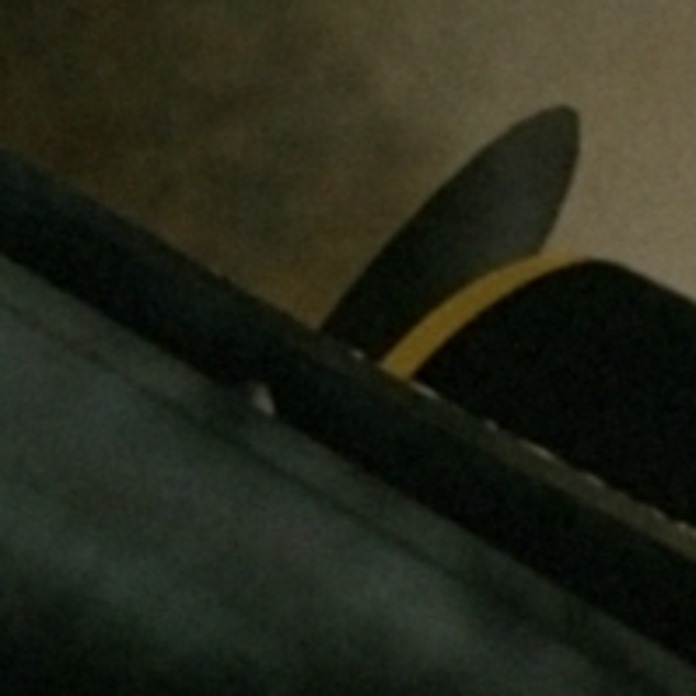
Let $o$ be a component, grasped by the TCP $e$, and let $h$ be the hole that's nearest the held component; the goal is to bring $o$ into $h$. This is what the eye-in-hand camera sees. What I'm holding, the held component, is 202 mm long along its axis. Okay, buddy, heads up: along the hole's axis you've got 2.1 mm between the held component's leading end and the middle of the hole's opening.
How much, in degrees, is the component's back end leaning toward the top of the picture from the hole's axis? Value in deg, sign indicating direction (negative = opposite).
-6
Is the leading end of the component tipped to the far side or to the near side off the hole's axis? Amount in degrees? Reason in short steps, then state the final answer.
If it were straight, the component would be seen about 77° from end-on
It's seen about 65° from end-on
Its back end leans 77 - 65 = 12° to the near side, so its leading end points to the far side
Answer: far side, 12°
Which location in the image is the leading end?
(431, 379)
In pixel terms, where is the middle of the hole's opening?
(394, 358)
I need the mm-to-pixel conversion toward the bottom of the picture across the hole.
19.9
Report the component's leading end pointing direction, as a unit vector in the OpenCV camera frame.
[-0.64, -0.60, 0.48]
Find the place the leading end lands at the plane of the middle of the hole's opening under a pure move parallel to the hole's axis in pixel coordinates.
(398, 354)
